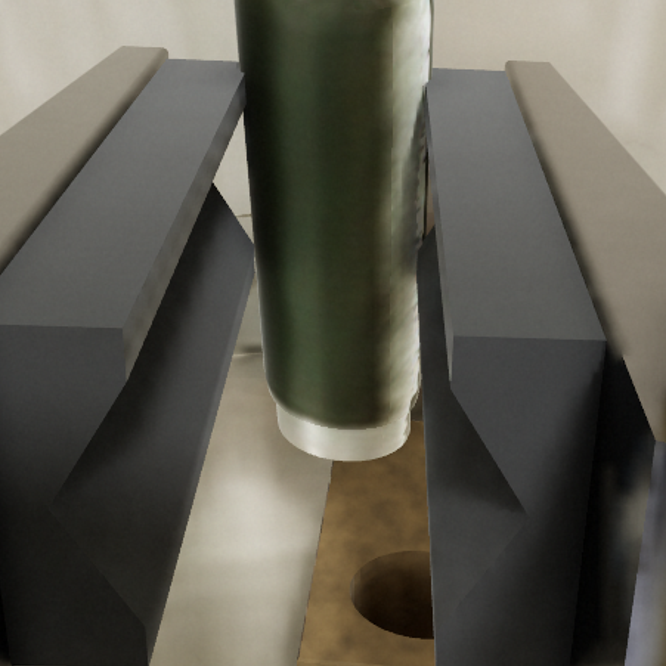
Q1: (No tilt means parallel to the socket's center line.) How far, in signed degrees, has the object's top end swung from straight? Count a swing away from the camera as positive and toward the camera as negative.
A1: +2°

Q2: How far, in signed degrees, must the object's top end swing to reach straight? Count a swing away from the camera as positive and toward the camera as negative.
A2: -2°

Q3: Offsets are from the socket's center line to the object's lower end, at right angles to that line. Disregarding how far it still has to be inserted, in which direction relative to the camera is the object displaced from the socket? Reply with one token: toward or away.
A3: away

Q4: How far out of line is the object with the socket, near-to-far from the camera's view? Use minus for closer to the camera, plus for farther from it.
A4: +5.7 mm

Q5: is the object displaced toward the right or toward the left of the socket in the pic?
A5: toward the left

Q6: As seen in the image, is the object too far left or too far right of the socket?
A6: Too far left

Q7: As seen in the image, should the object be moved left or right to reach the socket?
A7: Right
